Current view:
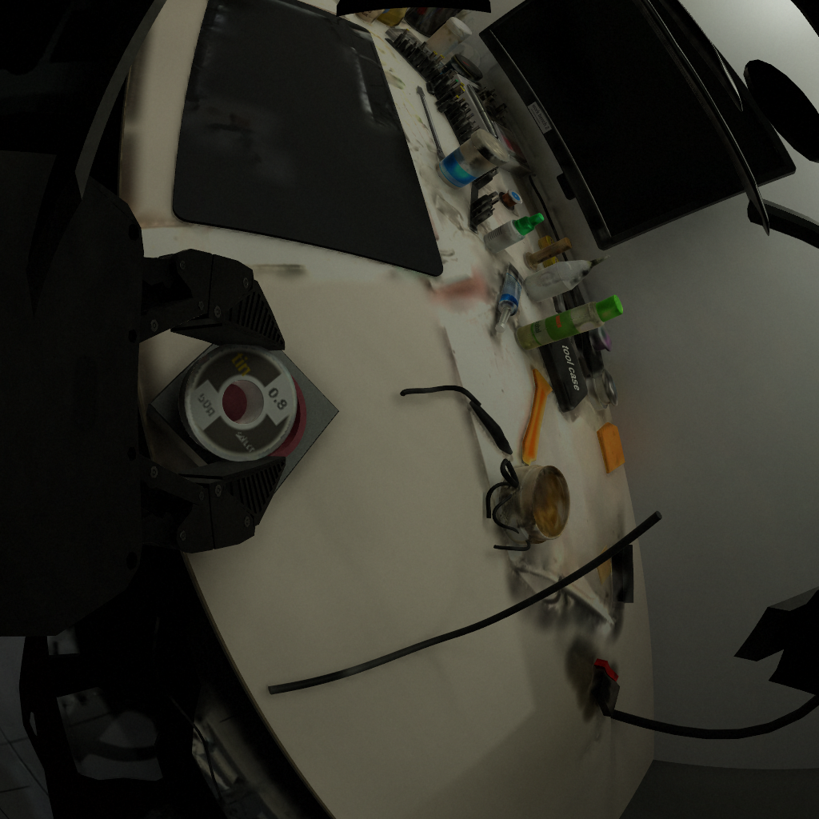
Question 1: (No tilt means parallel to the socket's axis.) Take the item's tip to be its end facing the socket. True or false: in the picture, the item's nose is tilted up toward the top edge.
True
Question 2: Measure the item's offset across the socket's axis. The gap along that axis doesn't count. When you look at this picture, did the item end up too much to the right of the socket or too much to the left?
left
